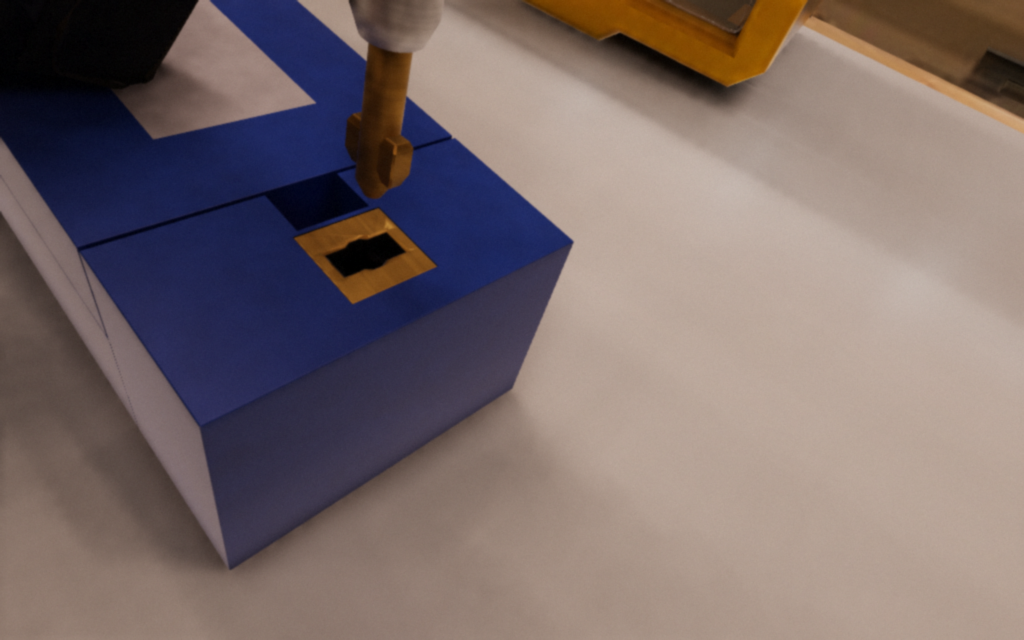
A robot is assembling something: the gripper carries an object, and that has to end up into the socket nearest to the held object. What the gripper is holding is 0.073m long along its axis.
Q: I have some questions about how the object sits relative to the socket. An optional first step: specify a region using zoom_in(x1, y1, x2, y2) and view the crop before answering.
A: zoom_in(220, 0, 600, 380)
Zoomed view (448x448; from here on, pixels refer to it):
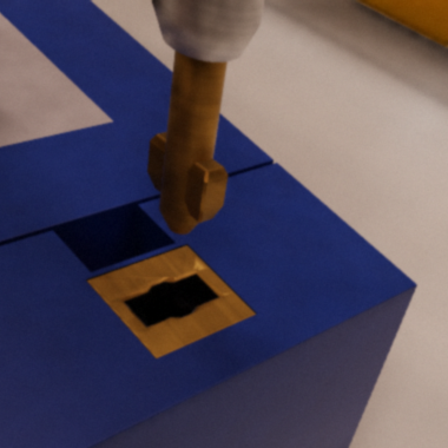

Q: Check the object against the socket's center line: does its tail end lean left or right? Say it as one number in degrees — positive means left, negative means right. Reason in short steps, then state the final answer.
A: Bottom at (179, 229)
20 mm back along its center line: (197, 88)
If it were straight, that would be at (194, 94)
The difference has a component of 2.6 px right
At about 8.74 px/mm, that's 2.6 / 8.74 = 0.3 mm
Its tail end leans asin(0.3 / 20) = 1° that way, so its bottom points left
So: -1

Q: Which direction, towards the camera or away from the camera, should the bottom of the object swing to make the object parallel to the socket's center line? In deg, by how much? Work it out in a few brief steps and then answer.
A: If it were straight, the object would be seen about 51° from end-on
It's seen about 56° from end-on
Its tail end leans 56 - 51 = 5° away from the camera, so its bottom points towards the camera
So: away, 5°
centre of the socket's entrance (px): (172, 297)
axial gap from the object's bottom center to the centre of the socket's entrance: 13.2 mm
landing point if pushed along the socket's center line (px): (172, 299)
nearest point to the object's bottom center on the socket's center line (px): (180, 226)
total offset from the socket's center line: 0.5 mm
